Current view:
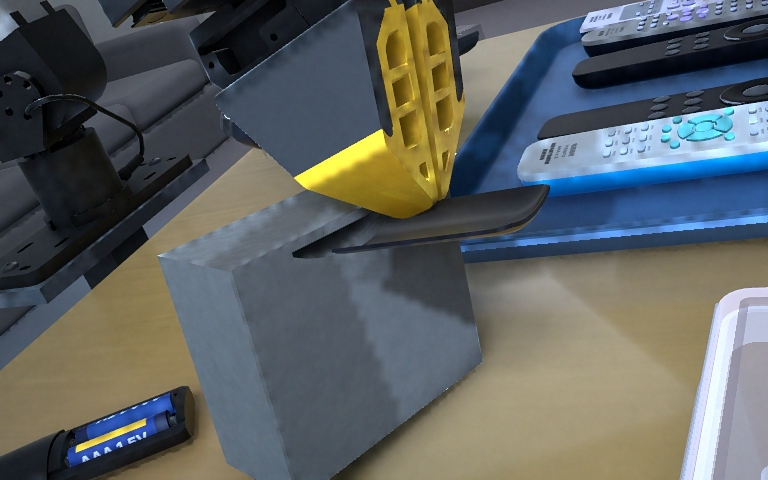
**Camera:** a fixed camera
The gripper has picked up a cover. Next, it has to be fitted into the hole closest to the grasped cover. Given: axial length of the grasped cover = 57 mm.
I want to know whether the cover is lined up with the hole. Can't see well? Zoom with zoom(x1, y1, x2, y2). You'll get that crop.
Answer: zoom(250, 50, 590, 390)
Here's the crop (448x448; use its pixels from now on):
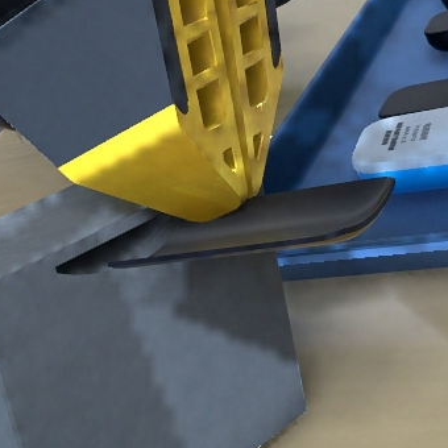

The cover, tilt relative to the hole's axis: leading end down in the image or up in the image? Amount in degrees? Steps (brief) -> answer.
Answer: Leading end at (152, 245)
50 mm back along its center line: (344, 218)
If it were straight, that would be at (317, 267)
The difference has a component of 53.5 px up in the image
At about 4.83 px/mm, that's 53.5 / 4.83 = 11.1 mm
Its tail end leans asin(11.1 / 50) = 13° that way, so its leading end points down in the image
Answer: down, 13°

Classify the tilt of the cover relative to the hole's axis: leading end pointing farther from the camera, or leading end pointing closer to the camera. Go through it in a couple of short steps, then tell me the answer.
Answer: If it were straight, the cover would be seen about 43° from end-on
It's seen about 55° from end-on
Its tail end leans 55 - 43 = 12° farther from the camera, so its leading end points closer to the camera
Answer: closer

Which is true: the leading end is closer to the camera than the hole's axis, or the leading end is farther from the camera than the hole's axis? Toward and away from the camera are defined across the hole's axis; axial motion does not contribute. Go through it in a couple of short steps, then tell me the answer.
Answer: Leading end at (152, 245), hole at (118, 250)
Gap along the axis ≈ 5.7 mm
Pushed straight in, it lands at (136, 243)
Its miss has a component of 16.4 px farther from the camera
Scale that way ≈ 3.13 px/mm
Offset = 16.4 / 3.13 = 5.2 mm
Answer: farther
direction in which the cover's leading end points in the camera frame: [-0.82, 0.11, 0.56]
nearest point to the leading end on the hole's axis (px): (134, 252)
